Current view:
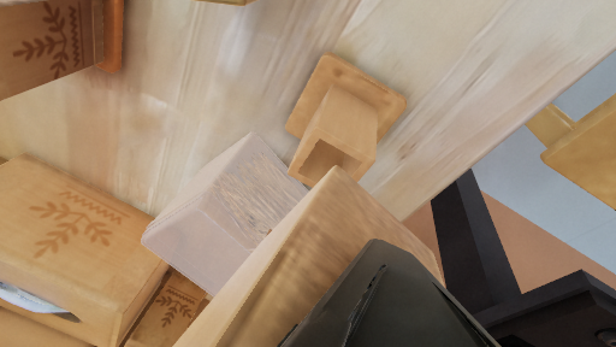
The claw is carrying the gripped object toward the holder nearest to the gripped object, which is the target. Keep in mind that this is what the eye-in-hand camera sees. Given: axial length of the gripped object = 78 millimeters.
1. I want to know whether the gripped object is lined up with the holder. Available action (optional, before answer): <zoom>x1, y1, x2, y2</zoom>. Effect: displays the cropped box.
<zoom>180, 57, 470, 347</zoom>
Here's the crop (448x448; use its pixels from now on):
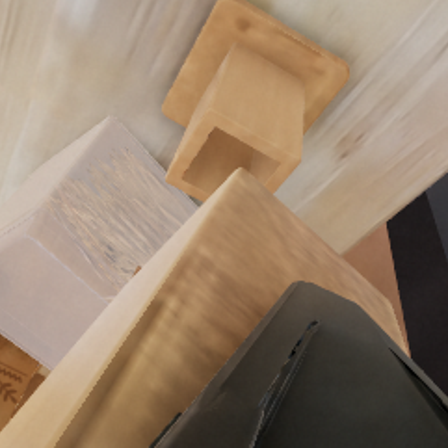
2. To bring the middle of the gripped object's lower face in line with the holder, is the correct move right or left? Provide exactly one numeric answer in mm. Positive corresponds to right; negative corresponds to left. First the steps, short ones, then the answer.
Leading end at [247, 295], holder at [229, 171]
Gap along the axis ≈ 43.0 mm
Pushed straight on, it lands at [264, 180]
Its miss has a component of 36.7 px right
Scale that way ≈ 3.38 px/mm
Offset = 36.7 / 3.38 = 10.9 mm
=> -10.9
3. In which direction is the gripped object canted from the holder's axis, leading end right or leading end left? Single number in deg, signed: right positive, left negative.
5
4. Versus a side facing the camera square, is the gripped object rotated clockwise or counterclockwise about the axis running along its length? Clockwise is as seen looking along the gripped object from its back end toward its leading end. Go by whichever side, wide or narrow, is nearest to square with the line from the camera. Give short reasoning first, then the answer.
Across its leading end, its midline runs from [177, 230] to [318, 360]
Square to the camera, that would run from [157, 267] to [344, 325]
So it's rolled about 29° clockwise
=> Clockwise
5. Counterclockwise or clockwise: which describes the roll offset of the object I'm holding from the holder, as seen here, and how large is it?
Clockwise, 8°.
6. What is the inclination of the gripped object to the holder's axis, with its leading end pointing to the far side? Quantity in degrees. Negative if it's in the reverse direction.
22
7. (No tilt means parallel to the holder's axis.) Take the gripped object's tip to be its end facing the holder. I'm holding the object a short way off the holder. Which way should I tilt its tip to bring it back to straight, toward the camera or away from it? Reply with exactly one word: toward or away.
toward
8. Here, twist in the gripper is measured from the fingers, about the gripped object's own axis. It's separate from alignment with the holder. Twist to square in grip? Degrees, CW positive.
-7°
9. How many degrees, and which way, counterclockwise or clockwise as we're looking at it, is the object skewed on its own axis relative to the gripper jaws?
7 degrees clockwise
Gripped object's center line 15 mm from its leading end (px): [237, 333]
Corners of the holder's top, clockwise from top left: [208, 105], [304, 160], [246, 227], [161, 181]
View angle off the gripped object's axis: 29 degrees
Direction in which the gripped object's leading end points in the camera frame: [0.23, -0.24, 0.94]
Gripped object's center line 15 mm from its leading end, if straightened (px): [238, 356]
